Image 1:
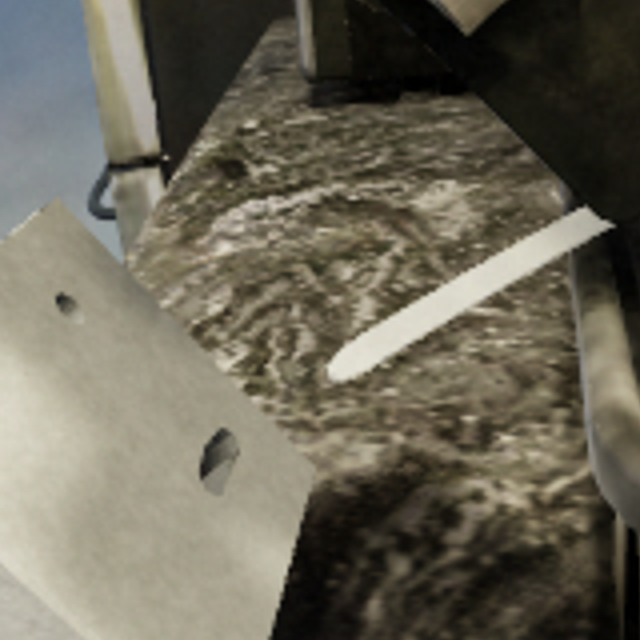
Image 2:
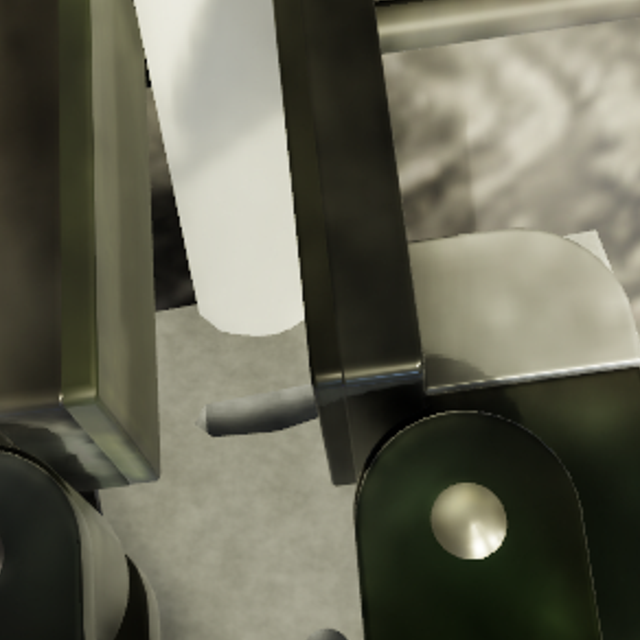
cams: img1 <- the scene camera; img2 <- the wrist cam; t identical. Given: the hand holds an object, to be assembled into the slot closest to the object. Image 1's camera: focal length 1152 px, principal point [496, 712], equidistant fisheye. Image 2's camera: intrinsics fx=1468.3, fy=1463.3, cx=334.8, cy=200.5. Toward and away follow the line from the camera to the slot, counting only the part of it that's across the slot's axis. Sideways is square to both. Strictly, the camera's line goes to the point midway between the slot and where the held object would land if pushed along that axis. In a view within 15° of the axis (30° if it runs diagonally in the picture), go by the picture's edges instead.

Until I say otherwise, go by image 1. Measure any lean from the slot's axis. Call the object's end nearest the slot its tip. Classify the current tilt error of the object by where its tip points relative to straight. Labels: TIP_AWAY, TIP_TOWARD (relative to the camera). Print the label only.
TIP_TOWARD

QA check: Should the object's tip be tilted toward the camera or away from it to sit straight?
The tip should be tilted 9° away from the camera.

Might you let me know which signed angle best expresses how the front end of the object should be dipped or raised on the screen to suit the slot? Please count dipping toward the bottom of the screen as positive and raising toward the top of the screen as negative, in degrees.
+4°
